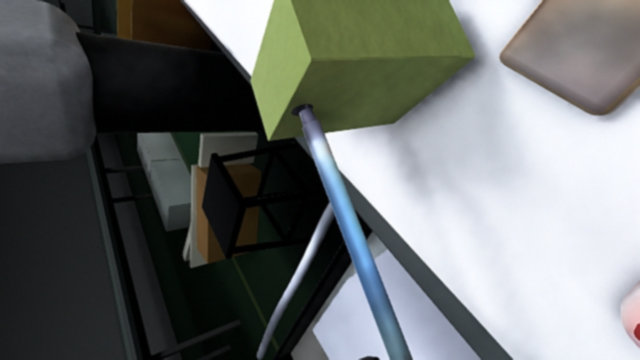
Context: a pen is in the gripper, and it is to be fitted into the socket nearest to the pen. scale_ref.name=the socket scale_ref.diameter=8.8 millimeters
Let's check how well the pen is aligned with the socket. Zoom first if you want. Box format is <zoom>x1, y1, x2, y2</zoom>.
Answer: <zoom>260, 80, 370, 190</zoom>
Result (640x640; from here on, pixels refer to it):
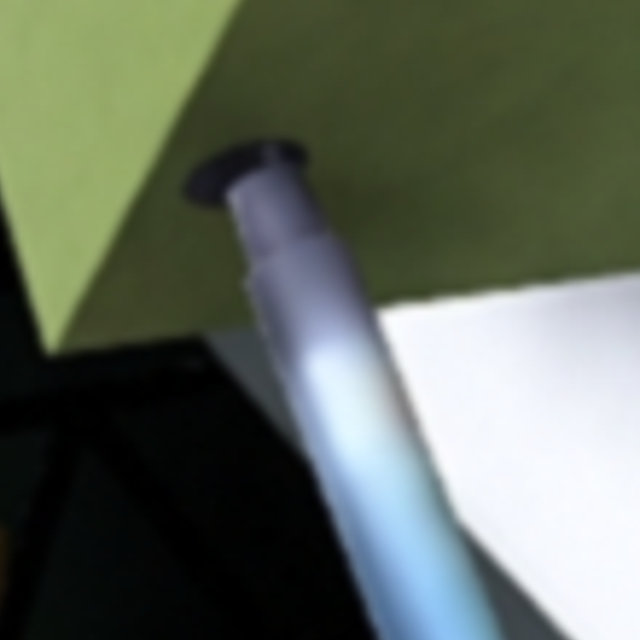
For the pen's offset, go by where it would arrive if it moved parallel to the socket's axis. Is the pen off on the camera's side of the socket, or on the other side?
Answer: the camera's side
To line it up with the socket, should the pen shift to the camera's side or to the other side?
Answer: the other side
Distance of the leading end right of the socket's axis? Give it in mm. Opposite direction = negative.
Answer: +1.2
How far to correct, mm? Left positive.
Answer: 1.2 mm
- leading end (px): [266, 183]
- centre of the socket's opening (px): [246, 174]
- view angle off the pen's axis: 68 degrees
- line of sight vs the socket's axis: 65 degrees
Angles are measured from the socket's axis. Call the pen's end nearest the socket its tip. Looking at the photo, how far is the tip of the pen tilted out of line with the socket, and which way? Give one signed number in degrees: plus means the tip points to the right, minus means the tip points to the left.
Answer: -3°
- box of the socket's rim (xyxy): [190, 143, 301, 203]
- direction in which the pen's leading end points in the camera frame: [-0.35, -0.92, 0.16]
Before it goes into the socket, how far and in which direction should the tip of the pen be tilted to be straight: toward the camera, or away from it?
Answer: 3° away from the camera
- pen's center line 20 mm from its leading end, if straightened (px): [349, 435]
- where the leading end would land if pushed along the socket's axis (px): [253, 144]
